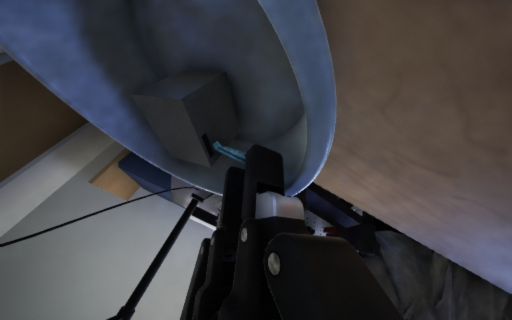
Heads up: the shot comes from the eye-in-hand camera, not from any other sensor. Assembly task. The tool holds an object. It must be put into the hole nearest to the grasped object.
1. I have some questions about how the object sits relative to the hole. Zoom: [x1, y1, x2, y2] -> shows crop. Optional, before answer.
[170, 100, 270, 200]
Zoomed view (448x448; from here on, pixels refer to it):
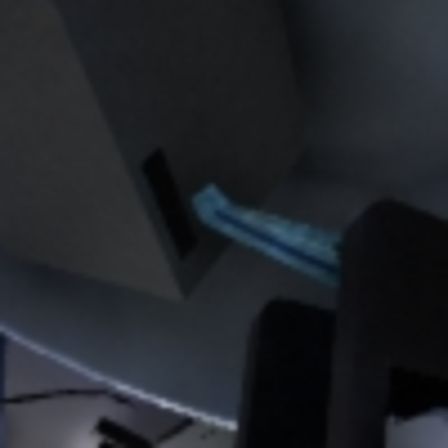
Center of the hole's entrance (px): (171, 207)
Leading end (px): (194, 201)
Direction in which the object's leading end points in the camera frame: [-0.88, -0.37, 0.30]
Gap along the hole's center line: 3 mm
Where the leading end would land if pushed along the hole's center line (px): (180, 198)
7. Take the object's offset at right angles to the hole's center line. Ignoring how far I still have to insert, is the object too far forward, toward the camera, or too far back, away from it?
It's too far back.
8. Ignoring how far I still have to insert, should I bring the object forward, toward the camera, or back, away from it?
I should bring it forward.
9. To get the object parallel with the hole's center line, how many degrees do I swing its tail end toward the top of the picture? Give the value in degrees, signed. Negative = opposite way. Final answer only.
+10
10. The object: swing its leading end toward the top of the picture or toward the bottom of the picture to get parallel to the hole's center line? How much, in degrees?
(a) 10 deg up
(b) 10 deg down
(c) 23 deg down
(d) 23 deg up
b
